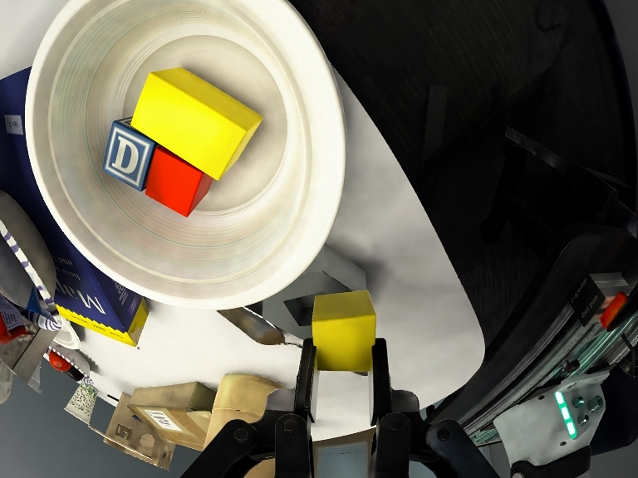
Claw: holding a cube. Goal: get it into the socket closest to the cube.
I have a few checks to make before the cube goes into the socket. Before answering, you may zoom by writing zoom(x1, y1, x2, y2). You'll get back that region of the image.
zoom(230, 150, 460, 380)
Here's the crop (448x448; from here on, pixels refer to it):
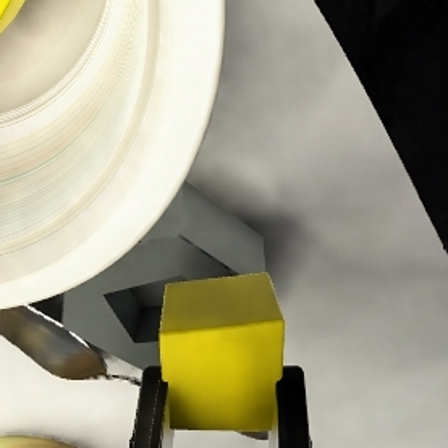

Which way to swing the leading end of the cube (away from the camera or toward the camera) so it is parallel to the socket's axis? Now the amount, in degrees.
Toward, 25°

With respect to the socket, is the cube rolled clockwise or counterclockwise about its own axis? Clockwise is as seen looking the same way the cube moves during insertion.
Clockwise

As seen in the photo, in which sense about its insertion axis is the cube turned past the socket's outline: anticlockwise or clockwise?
clockwise

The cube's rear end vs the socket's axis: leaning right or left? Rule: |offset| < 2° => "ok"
ok

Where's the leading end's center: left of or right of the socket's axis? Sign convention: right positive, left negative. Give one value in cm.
+1.83

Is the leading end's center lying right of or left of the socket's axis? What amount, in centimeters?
Right, 1.83 cm

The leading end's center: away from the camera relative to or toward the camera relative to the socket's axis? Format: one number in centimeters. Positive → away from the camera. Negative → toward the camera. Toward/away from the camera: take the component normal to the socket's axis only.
-2.43

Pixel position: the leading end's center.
(217,325)

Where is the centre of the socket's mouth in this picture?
(157,314)

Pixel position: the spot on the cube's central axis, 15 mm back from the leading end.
(220,353)

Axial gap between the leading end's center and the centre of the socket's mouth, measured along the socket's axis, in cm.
2.22 cm

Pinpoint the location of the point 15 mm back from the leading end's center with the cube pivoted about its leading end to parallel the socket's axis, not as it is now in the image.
(217,370)

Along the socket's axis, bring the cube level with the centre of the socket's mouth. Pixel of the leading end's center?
(218,267)
